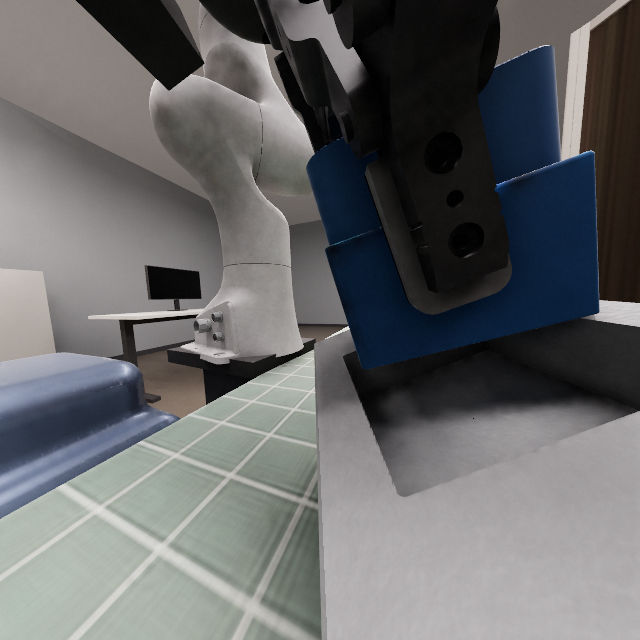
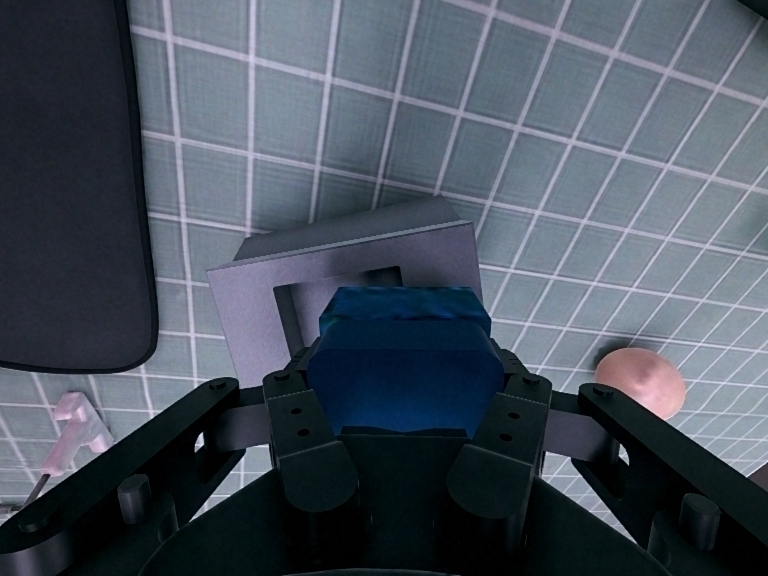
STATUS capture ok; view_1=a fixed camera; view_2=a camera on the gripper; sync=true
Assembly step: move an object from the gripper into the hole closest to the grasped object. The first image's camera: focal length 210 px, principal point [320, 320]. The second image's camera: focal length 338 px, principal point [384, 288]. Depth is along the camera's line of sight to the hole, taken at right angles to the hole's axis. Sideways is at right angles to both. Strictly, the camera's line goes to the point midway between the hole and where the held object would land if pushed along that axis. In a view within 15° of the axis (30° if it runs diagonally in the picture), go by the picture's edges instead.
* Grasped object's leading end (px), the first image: [428, 317]
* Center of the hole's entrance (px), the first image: [454, 354]
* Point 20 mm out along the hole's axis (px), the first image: [436, 293]
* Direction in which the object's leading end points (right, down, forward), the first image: [0.32, 0.92, 0.22]
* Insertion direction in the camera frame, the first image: [0.38, 0.90, 0.19]
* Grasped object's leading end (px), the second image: [403, 347]
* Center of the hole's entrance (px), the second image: [348, 337]
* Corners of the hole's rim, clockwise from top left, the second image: [272, 287], [399, 265], [420, 384], [302, 401]
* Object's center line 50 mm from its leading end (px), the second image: [403, 411]
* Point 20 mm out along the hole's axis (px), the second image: [341, 353]
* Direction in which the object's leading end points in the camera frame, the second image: [0.06, -0.29, 0.95]
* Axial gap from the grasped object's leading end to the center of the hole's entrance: 4 mm
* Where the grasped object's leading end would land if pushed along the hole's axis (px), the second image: [403, 344]
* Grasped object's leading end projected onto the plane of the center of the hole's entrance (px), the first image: [430, 325]
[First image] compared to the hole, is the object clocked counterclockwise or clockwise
clockwise
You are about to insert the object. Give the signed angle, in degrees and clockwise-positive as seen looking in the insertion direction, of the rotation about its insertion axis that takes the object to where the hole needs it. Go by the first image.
-9°
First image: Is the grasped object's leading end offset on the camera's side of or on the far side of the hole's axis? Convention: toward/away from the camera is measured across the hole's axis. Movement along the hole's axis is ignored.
Far side
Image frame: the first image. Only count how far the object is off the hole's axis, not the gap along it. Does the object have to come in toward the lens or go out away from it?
in
